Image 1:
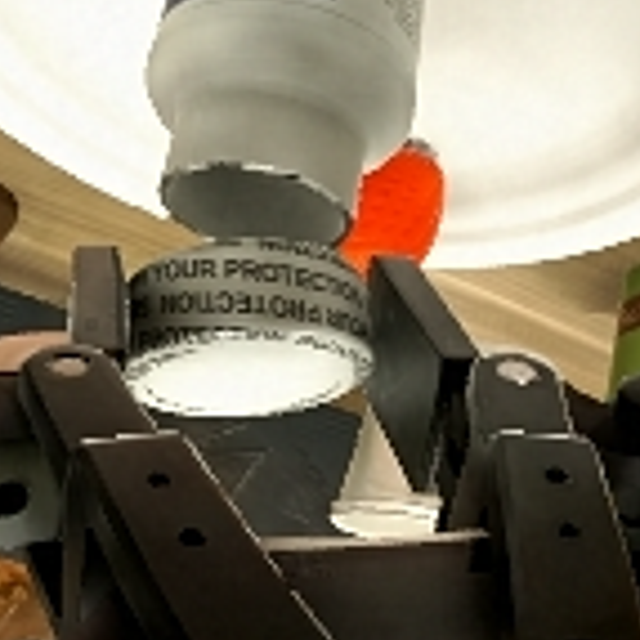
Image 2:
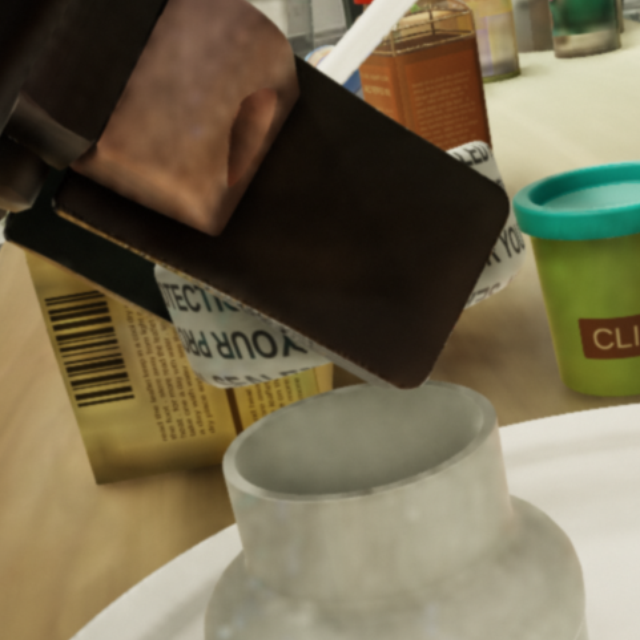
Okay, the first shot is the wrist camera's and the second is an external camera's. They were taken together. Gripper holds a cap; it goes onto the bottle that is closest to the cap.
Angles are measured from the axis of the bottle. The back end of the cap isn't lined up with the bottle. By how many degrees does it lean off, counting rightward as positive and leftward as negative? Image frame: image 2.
-9°
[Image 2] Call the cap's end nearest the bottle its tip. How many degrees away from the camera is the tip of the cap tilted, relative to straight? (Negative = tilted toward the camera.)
-12°
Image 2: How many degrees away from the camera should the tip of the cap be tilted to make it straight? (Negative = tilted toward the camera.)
12°
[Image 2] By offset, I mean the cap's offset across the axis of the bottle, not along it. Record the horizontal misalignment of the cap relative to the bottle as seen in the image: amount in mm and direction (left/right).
3.3 mm right
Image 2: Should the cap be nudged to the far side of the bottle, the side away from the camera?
No
